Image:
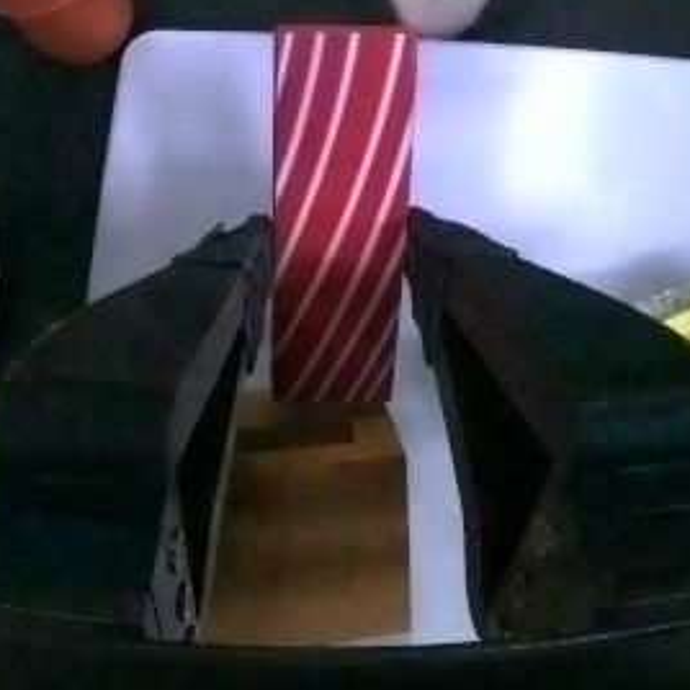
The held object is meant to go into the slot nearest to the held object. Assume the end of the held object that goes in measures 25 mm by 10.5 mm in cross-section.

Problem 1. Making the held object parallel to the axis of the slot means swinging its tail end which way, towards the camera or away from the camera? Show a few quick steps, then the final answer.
If it were straight, the held object would be seen about 68° from end-on
It's seen about 55° from end-on
Its tail end leans 68 - 55 = 13° towards the camera, so its leading end points away from the camera
=> Away
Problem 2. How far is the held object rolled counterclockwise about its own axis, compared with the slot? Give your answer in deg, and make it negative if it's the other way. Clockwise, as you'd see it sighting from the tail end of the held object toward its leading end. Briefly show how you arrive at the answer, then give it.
Across its leading end, its midline runs from (271, 392) to (387, 388)
Matched to the slot, that would run from (271, 391) to (387, 389)
So it's rolled about 2° counterclockwise
=> +2
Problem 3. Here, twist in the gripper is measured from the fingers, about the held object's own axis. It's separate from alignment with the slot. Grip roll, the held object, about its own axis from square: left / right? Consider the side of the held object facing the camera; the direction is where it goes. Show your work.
Across its leading end, its midline runs from (271, 392) to (387, 388)
Square in the fingers, that would run from (271, 389) to (387, 391)
So it's rolled about 5° right
=> Right
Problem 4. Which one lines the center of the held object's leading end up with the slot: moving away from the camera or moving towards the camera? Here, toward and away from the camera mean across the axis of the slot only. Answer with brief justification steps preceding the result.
Leading end at (329, 390), slot at (287, 436)
Gap along the axis ≈ 6.2 mm
Pushed straight in, it lands at (331, 417)
Its miss has a component of 15.0 px away from the camera
Scale that way ≈ 1.97 px/mm
Offset = 15.0 / 1.97 = 7.6 mm
=> Towards
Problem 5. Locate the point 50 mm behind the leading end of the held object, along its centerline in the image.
(341, 166)
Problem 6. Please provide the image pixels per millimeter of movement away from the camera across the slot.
2.1
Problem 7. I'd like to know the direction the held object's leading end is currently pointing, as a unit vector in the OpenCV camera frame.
[0.00, 0.95, 0.32]
